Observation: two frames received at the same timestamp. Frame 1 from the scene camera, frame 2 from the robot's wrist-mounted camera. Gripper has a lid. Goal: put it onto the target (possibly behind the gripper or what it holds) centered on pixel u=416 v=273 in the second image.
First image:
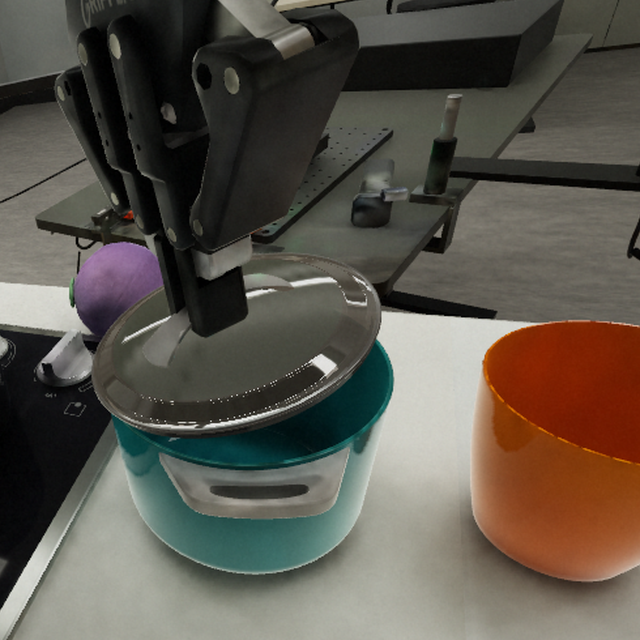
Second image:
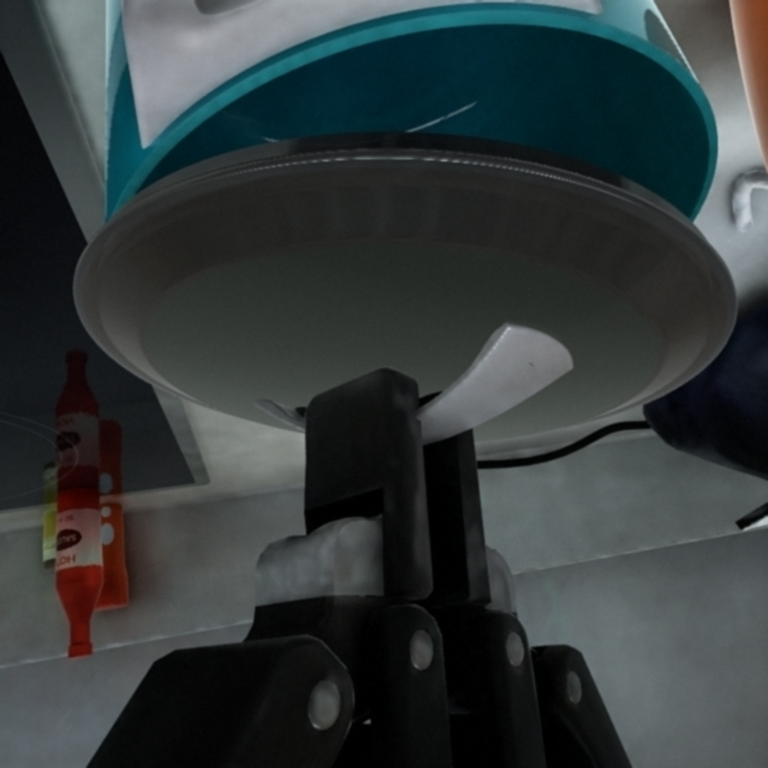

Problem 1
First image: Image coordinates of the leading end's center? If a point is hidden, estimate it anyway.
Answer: (222, 338)

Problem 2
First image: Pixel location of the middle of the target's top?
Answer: (237, 362)

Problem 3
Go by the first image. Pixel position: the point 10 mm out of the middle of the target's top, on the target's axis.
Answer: (237, 343)

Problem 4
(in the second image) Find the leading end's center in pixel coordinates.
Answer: (400, 335)

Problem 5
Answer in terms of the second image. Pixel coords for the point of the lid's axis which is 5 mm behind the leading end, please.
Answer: (399, 359)

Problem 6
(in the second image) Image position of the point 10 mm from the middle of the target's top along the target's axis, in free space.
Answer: (427, 318)

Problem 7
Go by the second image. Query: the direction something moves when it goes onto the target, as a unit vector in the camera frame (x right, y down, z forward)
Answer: [-0.18, -0.91, 0.38]

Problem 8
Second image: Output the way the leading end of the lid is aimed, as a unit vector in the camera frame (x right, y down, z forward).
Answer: [0.04, -0.93, 0.35]

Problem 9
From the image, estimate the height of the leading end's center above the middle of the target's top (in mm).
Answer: 12.5

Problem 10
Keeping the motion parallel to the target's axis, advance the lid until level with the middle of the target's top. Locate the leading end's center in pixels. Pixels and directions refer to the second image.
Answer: (388, 279)

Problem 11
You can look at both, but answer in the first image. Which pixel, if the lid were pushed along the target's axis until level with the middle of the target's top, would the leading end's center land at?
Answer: (223, 362)
